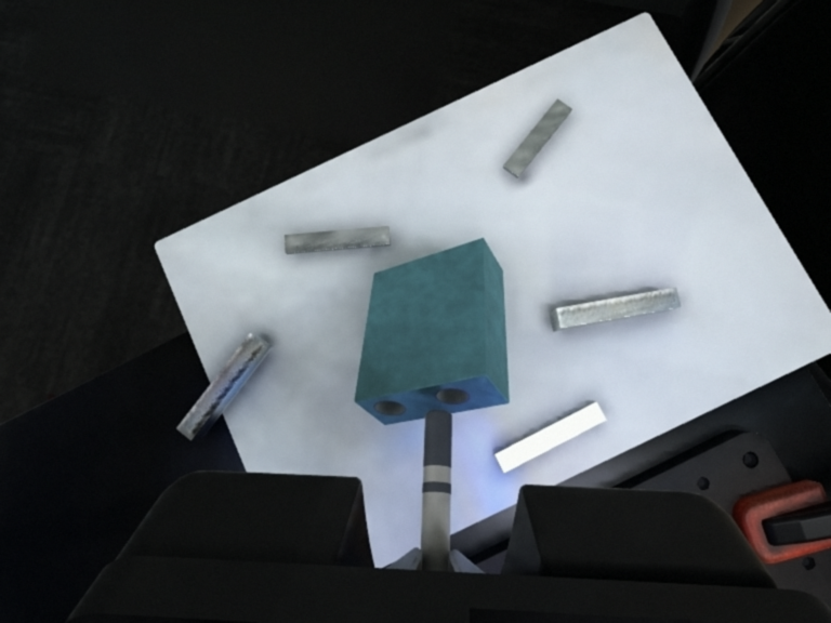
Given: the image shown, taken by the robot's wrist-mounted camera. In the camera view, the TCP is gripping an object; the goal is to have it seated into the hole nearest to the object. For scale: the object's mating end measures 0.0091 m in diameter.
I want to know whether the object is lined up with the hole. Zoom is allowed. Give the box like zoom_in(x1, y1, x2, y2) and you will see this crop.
zoom_in(340, 360, 490, 510)
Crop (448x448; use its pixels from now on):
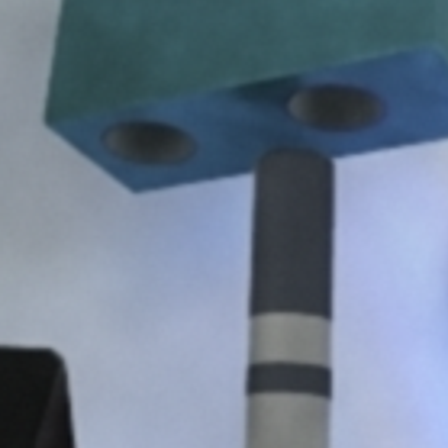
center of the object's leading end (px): (294, 157)
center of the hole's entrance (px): (336, 108)
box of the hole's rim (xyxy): [288, 85, 384, 130]
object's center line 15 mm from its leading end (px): (291, 291)
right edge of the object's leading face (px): (334, 159)
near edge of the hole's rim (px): (337, 85)
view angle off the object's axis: 74 deg
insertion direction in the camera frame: [0.07, -0.80, 0.60]
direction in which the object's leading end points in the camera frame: [0.05, -0.89, 0.46]
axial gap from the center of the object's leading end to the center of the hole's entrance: 7 mm
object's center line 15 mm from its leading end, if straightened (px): (289, 285)
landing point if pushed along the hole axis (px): (296, 106)

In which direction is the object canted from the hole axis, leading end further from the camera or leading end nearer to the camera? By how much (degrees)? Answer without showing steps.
10 deg nearer

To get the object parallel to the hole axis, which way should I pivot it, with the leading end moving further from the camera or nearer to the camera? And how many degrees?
10 deg further

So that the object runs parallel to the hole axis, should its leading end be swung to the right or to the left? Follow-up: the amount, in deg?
1 deg right

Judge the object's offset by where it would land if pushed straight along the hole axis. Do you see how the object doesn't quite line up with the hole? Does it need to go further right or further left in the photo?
It needs to go further right.

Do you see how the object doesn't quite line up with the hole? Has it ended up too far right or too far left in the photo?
It's ended up too far left.
